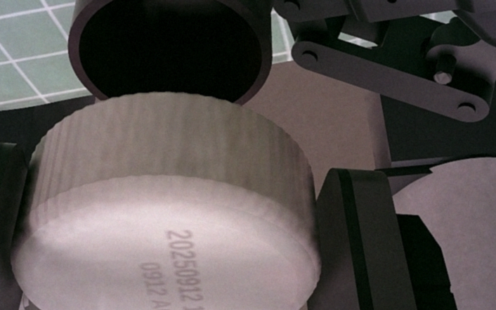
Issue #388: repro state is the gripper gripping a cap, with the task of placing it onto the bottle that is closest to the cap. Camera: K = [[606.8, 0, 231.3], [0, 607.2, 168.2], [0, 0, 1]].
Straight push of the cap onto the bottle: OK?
Not yet. Swing the cap's tail end 6° away from the viewer, pivoting on its leading end. Move the cap 1.8 mm to the left. Then slide it straight on.

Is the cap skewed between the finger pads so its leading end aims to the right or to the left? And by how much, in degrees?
left, 1°
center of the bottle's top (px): (171, 62)
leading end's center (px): (173, 192)
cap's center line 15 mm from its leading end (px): (168, 281)
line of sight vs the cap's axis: 53°
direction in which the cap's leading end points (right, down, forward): [-0.02, -0.77, 0.63]
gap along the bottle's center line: 25.8 mm
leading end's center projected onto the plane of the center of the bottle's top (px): (181, 64)
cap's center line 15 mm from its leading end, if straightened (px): (167, 286)
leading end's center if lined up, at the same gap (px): (161, 190)
